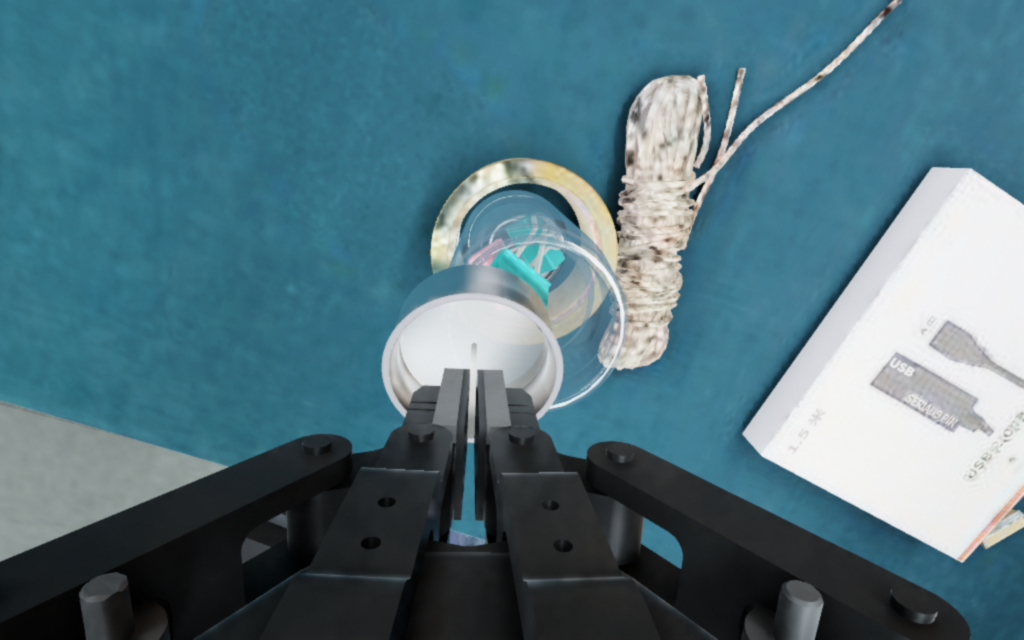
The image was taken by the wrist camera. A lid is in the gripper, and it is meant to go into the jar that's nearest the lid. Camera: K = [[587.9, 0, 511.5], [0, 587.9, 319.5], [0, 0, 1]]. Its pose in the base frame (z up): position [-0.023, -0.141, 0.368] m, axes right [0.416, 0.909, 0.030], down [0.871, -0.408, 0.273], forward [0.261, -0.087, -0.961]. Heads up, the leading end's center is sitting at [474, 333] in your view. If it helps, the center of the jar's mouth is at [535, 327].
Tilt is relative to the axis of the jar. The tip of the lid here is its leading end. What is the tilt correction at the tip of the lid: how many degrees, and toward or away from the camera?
14° away from the camera
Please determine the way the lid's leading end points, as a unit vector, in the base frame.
[-0.23, 0.10, -0.97]
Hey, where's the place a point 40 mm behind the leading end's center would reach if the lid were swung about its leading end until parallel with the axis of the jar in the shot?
[469, 381]
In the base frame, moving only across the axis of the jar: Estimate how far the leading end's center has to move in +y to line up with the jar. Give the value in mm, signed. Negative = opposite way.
17.4
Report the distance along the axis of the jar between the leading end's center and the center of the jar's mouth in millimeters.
8.2 mm
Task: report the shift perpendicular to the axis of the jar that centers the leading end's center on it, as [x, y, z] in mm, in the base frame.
[8.8, 17.4, 0.0]
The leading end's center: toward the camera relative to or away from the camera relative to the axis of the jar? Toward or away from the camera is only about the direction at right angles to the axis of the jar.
Toward
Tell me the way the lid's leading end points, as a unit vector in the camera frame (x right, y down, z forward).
[-0.04, -0.50, 0.86]
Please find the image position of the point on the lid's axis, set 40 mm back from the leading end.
[471, 416]
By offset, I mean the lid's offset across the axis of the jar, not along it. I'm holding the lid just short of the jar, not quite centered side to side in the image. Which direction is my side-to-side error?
Leftward.
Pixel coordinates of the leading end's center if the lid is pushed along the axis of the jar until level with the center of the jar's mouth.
[475, 326]
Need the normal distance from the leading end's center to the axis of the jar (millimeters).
19.5 mm
